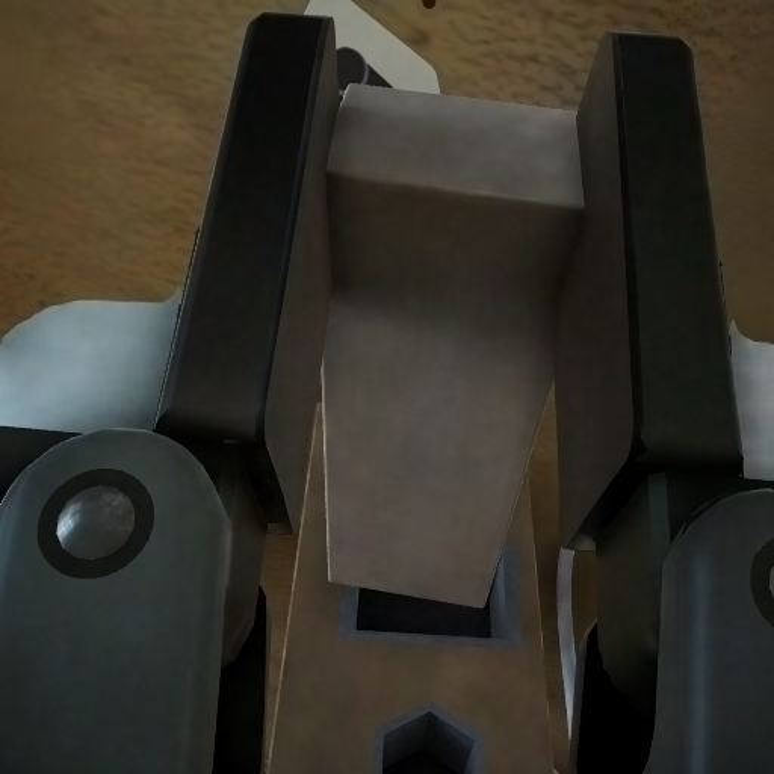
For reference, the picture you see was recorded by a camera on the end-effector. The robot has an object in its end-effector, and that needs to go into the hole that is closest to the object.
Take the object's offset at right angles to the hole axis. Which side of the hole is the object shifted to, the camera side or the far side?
The camera side, 2.1 mm.
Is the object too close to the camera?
Yes.
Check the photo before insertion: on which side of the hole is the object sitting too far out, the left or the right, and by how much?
The left, 3.9 mm
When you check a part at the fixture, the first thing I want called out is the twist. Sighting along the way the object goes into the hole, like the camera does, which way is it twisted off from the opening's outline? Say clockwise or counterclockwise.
clockwise
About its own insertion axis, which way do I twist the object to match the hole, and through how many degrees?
Counterclockwise, through 7 degrees.
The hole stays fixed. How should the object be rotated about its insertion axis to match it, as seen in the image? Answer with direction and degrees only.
counterclockwise 7 degrees
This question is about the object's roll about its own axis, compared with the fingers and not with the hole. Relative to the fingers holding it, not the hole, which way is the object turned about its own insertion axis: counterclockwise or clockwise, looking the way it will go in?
Clockwise
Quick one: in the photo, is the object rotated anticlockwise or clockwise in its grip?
It's rotated clockwise in its grip.
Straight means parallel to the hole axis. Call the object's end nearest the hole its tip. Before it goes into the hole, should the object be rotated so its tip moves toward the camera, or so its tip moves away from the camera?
It should be rotated so its tip moves toward the camera.
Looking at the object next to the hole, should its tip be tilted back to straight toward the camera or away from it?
Its tip should be tilted back toward the camera.
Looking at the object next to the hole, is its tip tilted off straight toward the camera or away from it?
Its tip is tilted off away from the camera.
